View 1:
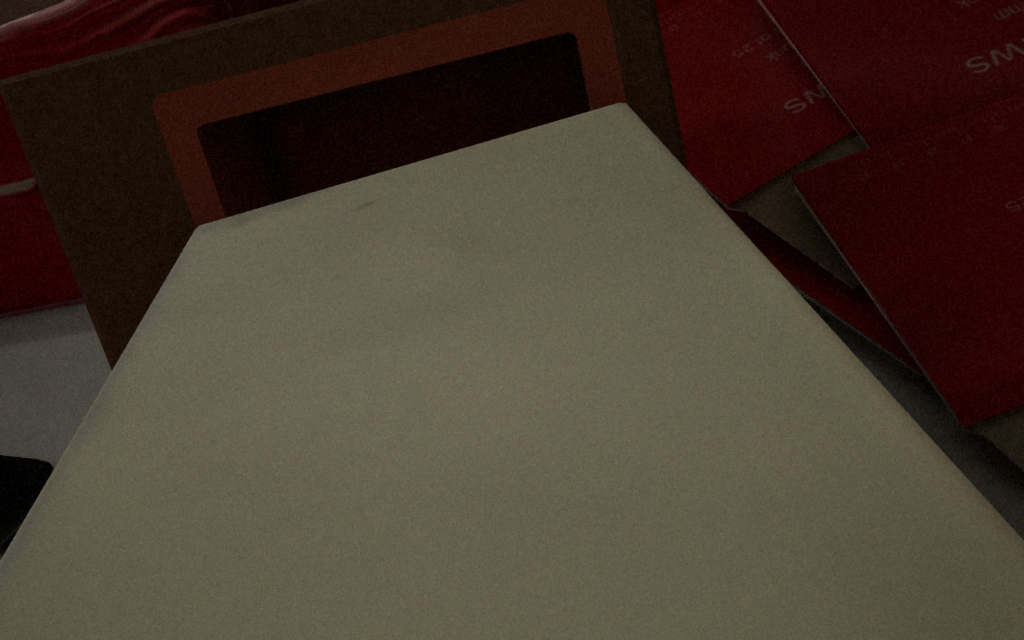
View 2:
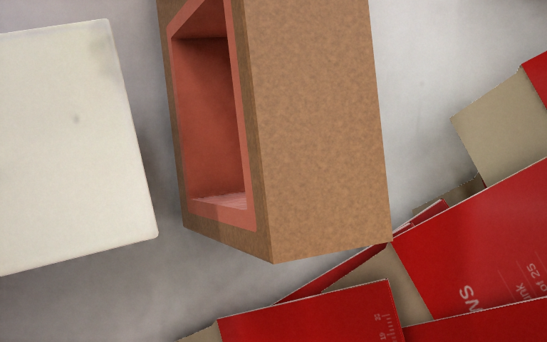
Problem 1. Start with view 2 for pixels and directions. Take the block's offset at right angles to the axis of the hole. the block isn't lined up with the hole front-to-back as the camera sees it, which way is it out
back, away from the camera

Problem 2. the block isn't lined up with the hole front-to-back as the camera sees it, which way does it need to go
forward, toward the camera

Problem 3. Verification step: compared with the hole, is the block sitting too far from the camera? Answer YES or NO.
YES

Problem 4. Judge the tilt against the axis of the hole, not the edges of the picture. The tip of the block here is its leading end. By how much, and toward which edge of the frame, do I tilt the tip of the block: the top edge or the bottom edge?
6° toward the bottom edge

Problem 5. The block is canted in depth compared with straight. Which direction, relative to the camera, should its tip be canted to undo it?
Away from the camera

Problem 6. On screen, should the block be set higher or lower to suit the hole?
higher

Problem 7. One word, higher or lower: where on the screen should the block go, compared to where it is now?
higher
